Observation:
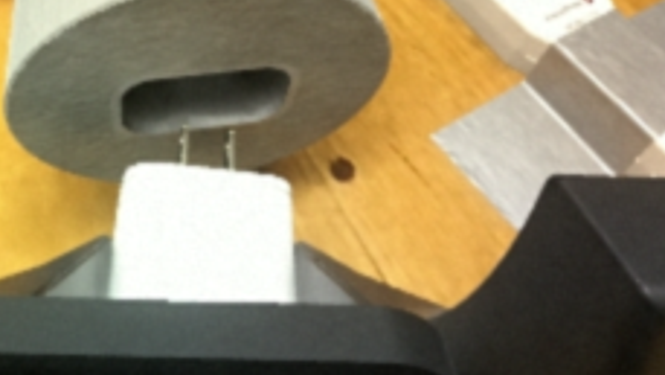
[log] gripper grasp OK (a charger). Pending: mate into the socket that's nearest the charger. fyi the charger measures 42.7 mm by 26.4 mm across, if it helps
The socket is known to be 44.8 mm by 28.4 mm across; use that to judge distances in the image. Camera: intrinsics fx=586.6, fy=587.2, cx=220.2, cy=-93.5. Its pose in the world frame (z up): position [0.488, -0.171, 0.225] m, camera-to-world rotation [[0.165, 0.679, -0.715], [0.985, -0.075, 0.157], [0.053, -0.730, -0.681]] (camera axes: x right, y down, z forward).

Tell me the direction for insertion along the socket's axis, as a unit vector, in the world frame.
[-1.00, 0.00, 0.00]
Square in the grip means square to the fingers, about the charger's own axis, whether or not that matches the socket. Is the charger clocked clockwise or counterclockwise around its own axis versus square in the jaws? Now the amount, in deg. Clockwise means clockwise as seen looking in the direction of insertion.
11 degrees clockwise
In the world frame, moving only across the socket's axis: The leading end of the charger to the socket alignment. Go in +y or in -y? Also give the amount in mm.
0.5 mm -y
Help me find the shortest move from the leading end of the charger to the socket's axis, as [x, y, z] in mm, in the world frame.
[0.0, -0.5, 12.1]
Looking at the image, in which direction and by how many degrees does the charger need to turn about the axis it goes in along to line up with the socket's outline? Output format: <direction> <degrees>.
counterclockwise 8
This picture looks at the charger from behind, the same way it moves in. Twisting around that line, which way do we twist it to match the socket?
Counterclockwise.
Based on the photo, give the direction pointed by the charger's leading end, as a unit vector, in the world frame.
[-0.98, 0.19, 0.02]
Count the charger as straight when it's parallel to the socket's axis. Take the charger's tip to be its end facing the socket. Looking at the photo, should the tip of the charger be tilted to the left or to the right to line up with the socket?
To the left.
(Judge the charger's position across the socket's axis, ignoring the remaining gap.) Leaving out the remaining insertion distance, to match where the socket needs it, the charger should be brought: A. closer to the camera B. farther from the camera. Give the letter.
A
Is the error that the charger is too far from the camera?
Yes
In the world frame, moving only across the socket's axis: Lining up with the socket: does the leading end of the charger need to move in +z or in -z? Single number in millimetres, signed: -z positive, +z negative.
-12.1
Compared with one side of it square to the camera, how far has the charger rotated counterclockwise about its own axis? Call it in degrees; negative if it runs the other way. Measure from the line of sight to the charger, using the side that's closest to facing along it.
-11
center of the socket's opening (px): (206, 102)
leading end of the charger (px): (207, 128)
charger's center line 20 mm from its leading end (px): (204, 204)
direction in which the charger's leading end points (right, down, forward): [0.02, -0.70, 0.72]
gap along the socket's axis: 1.3 mm
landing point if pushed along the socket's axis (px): (206, 123)
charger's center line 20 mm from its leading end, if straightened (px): (218, 203)
